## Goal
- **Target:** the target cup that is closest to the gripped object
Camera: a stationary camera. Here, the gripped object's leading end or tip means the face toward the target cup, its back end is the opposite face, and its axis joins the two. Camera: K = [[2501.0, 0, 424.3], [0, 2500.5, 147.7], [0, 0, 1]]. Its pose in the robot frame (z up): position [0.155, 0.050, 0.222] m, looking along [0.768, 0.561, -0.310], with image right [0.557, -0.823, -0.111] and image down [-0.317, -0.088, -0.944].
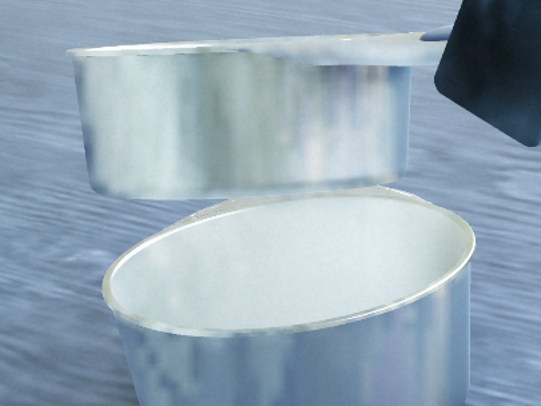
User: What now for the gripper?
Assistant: Tilt the gripped object's back end 5.1 degrees left and 14.1 degrees toward the camera, pivoting on its leading end. Move the gripped object 0.50 cm right and 0.21 cm away from the camera. Then push it straight in.
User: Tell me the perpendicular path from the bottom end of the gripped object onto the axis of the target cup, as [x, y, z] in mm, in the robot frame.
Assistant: [4.9, -2.5, 0.0]
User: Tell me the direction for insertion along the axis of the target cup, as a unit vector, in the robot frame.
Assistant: [0.00, 0.00, -1.00]
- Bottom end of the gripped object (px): [249, 185]
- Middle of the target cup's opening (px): [288, 258]
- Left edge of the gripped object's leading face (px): [90, 193]
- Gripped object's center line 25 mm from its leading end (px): [242, 41]
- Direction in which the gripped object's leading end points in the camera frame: [0.04, 1.00, 0.06]
